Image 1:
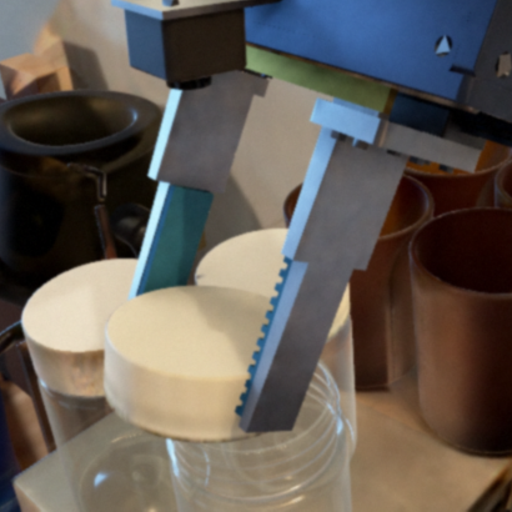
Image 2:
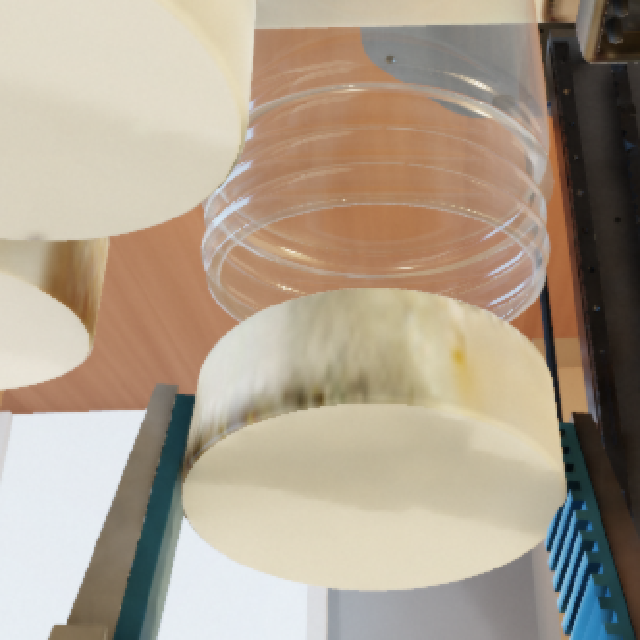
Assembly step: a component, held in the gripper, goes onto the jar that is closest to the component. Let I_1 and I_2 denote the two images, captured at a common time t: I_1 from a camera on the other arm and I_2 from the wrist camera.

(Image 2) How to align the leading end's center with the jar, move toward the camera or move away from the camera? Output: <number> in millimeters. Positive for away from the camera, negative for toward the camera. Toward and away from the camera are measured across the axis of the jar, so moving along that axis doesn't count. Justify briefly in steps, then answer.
Image 2: leading end at (377, 402), jar at (378, 287)
Image 1: leading end at (205, 385), jar at (251, 391)
Let g be the gap along the axis, d the offset away from image 2's camera, and s the offset to the right in image 2
s ≈ -0.3 mm
In image 2 it looks 20.0 mm out along the axis: 0.89 g + 0.45 d = 20.0
In image 1 it looks -13.9 mm across the axis (right is positive): -0.81 d + 0.59 s = -13.9
Solving: g = 13.9 mm, d = 16.9 mm
Answer: -16.9

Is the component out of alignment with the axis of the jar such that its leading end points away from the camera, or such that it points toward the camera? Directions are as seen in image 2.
Away

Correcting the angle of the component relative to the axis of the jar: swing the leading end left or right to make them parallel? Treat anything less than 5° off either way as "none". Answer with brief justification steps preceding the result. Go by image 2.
Leading end at (377, 402)
20 mm back along its center line: (375, 508)
If it were straight, that would be at (378, 519)
The difference has a component of 3.3 px left
At about 6.2 px/mm, that's 3.3 / 6.2 = 0.5 mm
Its tail end leans asin(0.5 / 20) = 1° that way, so its leading end points right
Answer: none
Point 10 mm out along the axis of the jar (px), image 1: (248, 368)
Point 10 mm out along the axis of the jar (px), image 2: (378, 343)
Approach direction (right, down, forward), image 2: [-0.04, -0.88, 0.48]
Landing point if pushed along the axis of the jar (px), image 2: (377, 329)
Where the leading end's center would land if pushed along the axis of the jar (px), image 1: (210, 418)
